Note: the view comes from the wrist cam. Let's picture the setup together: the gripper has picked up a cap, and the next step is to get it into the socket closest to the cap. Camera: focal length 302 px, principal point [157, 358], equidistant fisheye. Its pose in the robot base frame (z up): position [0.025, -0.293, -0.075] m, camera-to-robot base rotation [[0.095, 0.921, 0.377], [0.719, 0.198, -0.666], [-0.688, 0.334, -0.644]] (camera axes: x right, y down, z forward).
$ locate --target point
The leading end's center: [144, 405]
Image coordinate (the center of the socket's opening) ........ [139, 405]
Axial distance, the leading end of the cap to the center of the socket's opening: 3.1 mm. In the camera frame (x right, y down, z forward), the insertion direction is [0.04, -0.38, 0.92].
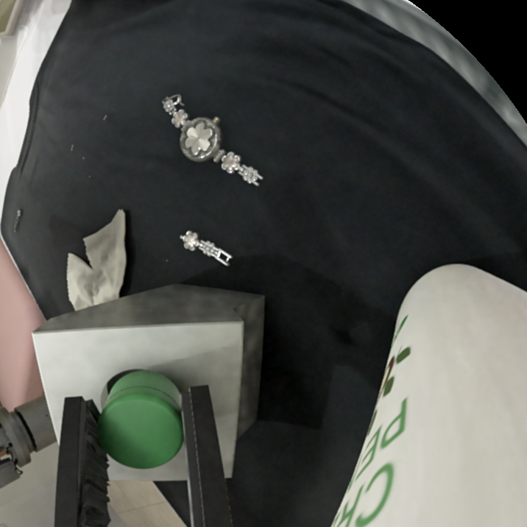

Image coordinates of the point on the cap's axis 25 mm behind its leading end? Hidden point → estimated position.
[140, 435]
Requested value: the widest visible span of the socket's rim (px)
79 px
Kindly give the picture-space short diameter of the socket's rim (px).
67 px
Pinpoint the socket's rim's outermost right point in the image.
[178, 411]
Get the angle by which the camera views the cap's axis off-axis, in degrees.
26°
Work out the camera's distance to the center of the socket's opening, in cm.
13.5 cm
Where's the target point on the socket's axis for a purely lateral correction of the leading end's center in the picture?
[138, 408]
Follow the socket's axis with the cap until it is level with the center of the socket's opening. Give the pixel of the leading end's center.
[145, 401]
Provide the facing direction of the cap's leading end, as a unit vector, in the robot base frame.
[0.10, -0.67, -0.73]
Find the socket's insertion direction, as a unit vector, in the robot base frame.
[0.00, -0.66, -0.75]
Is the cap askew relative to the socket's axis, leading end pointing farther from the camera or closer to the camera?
Farther
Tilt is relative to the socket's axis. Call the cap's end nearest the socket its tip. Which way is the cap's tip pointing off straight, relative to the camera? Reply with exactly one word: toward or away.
away
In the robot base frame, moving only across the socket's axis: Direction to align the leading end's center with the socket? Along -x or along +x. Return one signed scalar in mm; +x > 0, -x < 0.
+1.4
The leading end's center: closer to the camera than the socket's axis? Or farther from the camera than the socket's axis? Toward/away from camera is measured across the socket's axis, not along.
Closer
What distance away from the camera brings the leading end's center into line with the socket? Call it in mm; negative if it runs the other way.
+2.1
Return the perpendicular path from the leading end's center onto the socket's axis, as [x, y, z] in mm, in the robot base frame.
[1.4, -2.1, 1.9]
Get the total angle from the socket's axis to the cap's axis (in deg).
6°
